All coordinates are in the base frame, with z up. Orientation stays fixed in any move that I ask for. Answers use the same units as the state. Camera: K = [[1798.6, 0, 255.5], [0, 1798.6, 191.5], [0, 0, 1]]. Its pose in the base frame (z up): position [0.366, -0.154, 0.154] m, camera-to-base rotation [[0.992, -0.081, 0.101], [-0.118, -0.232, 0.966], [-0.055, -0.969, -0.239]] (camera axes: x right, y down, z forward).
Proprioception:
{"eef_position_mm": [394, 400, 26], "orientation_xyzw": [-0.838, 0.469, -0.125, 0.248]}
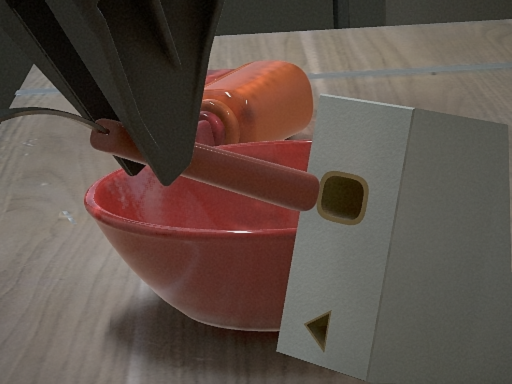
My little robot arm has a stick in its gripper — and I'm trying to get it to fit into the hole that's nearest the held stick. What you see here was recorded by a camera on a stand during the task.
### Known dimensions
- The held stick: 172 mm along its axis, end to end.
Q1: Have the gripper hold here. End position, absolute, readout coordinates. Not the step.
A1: [394, 400, 26]
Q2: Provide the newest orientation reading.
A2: [-0.838, 0.469, -0.125, 0.248]
